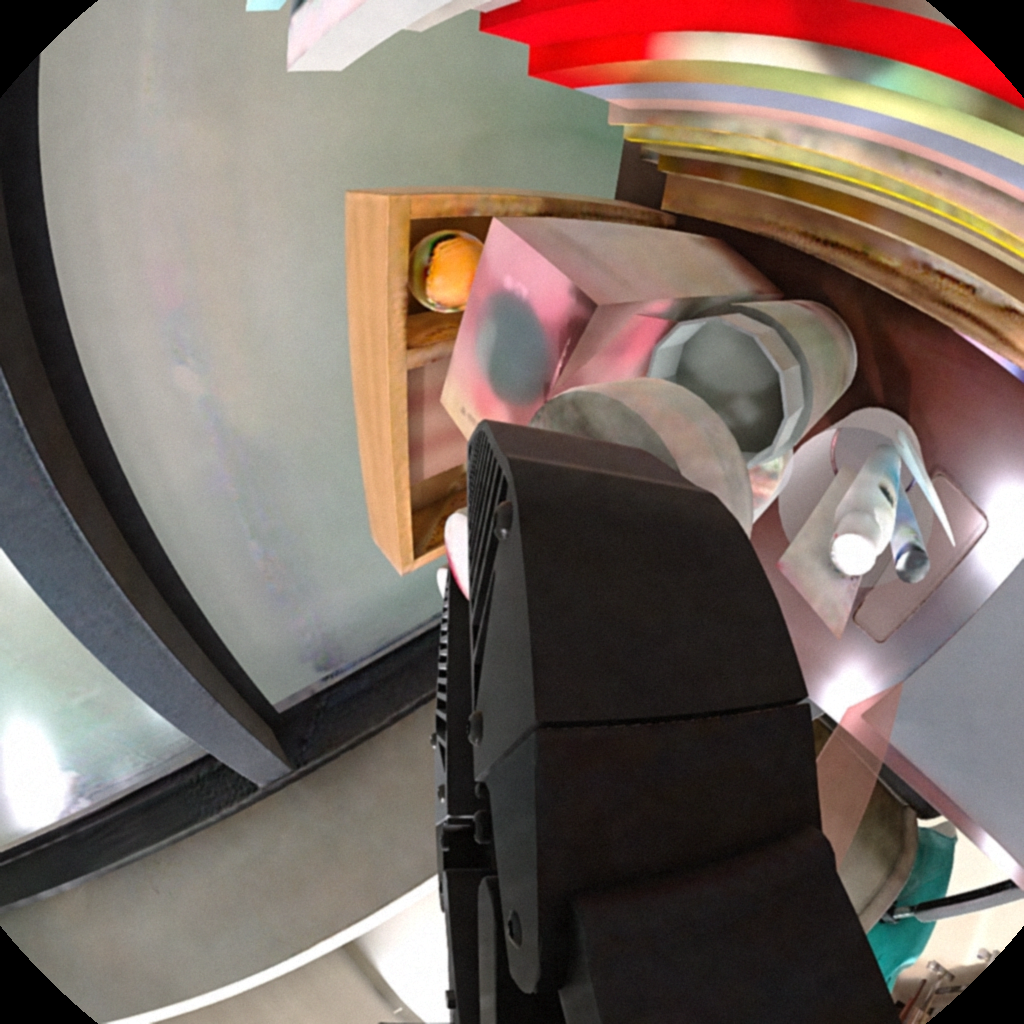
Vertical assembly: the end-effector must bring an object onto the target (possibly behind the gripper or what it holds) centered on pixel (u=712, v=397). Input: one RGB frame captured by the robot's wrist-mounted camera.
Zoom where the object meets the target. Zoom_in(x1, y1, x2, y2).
zoom_in(310, 250, 870, 810)
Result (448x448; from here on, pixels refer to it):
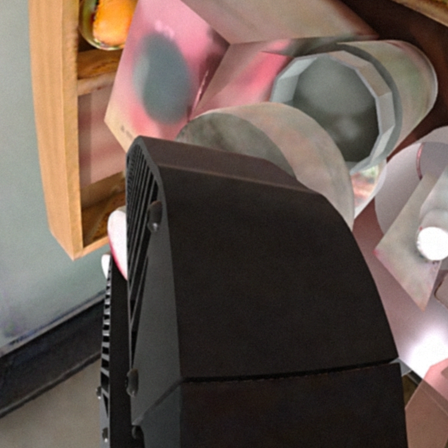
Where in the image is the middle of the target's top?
[321, 118]
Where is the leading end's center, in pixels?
[271, 195]
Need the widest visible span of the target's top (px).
129 px
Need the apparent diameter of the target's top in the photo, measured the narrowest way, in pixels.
109 px
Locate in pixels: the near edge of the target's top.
[371, 86]
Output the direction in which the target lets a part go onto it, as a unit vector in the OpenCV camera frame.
[0.75, -0.39, 0.53]
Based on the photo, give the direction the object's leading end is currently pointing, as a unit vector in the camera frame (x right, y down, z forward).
[0.81, -0.26, 0.53]
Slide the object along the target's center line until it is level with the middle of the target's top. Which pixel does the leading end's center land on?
[331, 155]
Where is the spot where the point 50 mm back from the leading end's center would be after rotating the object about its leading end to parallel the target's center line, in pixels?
[156, 269]
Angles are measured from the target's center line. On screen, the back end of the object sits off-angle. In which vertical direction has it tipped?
Up
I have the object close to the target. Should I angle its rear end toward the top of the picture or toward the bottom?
Bottom
